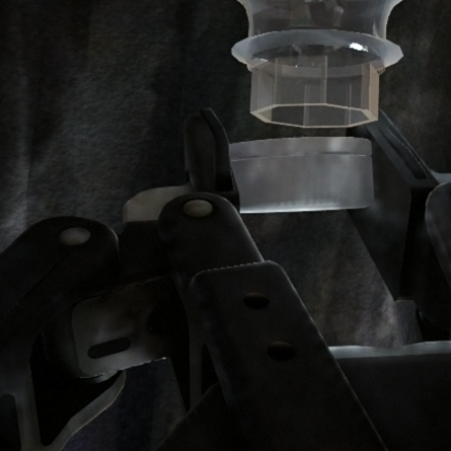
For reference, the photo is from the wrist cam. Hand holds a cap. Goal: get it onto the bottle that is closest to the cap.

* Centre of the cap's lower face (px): (292, 145)
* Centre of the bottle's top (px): (314, 116)
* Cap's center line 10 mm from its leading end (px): (295, 198)
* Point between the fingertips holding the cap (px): (279, 155)
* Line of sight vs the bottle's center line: 79 degrees
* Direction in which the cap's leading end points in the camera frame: [-0.04, -0.99, 0.10]
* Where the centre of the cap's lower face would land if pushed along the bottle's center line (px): (293, 119)
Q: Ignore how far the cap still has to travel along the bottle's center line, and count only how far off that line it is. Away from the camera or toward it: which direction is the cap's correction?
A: Toward the camera.
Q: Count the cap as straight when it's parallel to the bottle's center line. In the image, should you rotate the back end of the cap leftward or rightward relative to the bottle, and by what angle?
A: Leftward, 5°
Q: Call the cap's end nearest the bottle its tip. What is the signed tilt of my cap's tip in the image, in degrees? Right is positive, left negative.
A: -5°
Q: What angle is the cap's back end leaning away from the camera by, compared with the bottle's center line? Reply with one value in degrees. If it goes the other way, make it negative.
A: 4
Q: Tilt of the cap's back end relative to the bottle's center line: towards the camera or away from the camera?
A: Away
